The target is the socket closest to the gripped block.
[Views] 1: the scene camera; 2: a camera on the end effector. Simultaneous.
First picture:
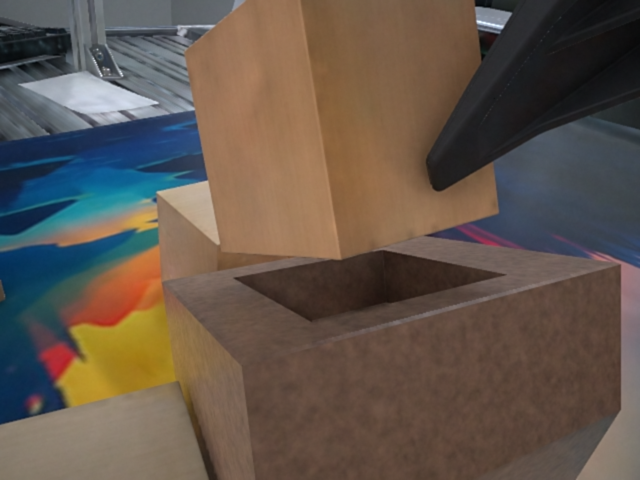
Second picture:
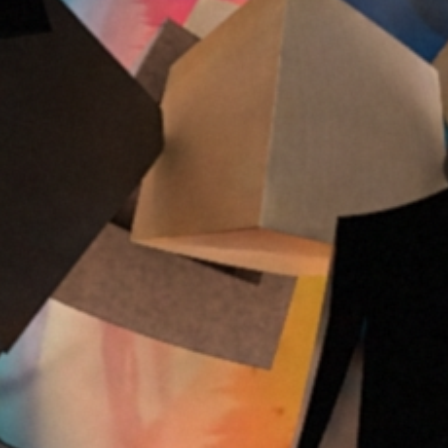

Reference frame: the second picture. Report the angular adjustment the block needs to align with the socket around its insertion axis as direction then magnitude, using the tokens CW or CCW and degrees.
CW 10

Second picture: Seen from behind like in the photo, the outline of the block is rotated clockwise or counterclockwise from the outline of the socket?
counterclockwise

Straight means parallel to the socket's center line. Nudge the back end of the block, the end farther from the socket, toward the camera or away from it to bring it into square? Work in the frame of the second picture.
Toward the camera
